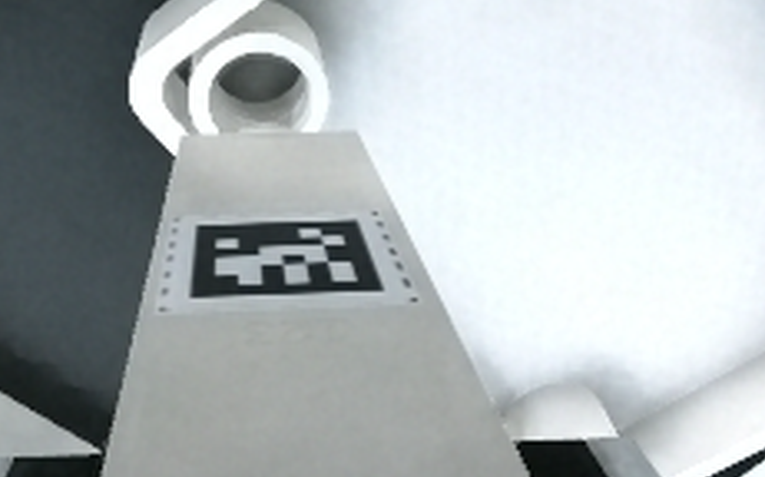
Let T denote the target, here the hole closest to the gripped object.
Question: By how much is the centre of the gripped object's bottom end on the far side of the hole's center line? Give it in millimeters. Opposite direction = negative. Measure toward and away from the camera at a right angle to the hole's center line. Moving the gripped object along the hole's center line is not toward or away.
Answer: 1.8

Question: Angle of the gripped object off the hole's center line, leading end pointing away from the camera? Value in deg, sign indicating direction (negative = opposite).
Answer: 10

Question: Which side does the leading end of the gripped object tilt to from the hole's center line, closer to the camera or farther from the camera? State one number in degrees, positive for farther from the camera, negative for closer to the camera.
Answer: 10

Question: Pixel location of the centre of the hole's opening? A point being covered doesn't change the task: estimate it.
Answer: [260, 101]

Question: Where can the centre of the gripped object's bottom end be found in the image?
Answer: [266, 169]

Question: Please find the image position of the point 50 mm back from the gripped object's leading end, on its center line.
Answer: [276, 274]

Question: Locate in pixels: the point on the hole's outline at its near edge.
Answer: [256, 52]

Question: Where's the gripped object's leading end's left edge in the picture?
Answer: [216, 173]

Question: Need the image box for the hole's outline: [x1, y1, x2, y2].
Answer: [208, 52, 311, 148]

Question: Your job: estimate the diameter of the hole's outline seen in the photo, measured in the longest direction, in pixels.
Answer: 104 px

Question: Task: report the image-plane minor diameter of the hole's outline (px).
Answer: 96 px

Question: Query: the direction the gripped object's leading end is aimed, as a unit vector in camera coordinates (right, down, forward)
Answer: [-0.06, -0.28, 0.96]

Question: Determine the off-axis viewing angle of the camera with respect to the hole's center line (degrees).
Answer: 23°

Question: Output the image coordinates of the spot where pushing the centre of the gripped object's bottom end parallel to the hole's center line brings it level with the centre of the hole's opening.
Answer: [261, 108]
